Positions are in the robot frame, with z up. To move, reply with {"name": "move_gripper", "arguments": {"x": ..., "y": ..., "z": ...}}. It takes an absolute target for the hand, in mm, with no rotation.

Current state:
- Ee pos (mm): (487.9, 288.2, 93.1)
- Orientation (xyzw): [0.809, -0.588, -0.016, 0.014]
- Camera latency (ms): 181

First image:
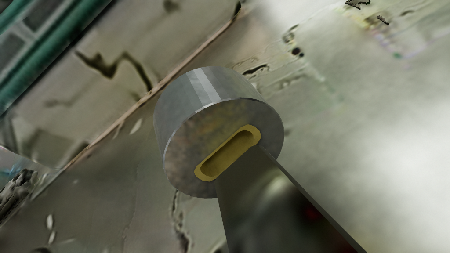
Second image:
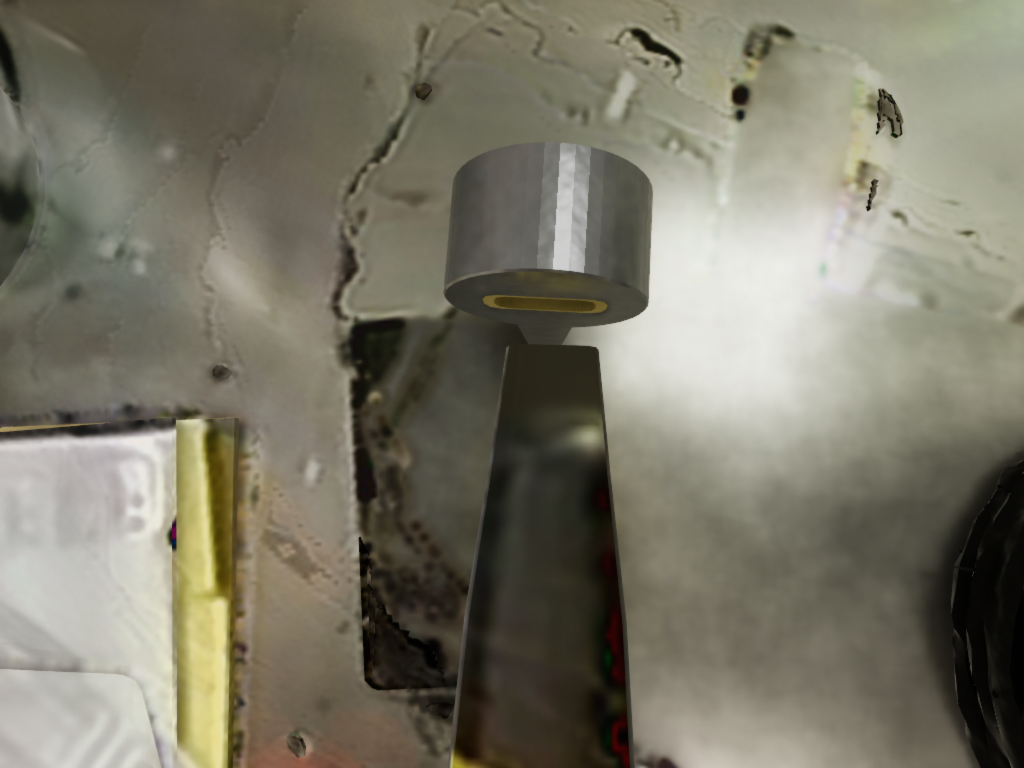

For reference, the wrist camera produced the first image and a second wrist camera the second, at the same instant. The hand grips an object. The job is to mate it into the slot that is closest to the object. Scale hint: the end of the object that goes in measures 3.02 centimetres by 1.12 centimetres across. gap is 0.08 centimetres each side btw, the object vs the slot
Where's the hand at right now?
(487.9, 288.2, 93.1)

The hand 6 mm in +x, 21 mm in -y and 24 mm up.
{"name": "move_gripper", "arguments": {"x": 493.9, "y": 267.2, "z": 117.1}}
